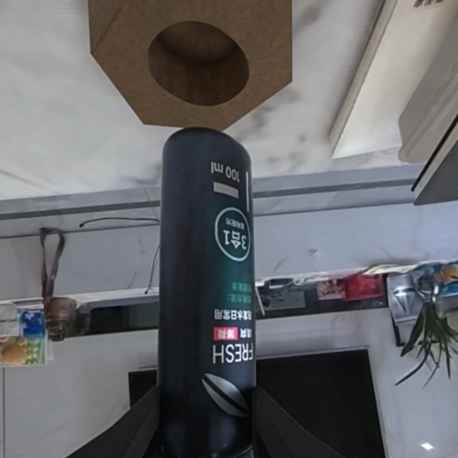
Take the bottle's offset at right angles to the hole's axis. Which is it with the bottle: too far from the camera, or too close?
Too far from the camera, 5 mm.
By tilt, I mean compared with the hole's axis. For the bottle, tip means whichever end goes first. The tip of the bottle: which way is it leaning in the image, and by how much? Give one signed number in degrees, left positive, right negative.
-5.5°
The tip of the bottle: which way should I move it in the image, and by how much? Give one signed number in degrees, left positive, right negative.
5.5°
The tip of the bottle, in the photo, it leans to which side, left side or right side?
right
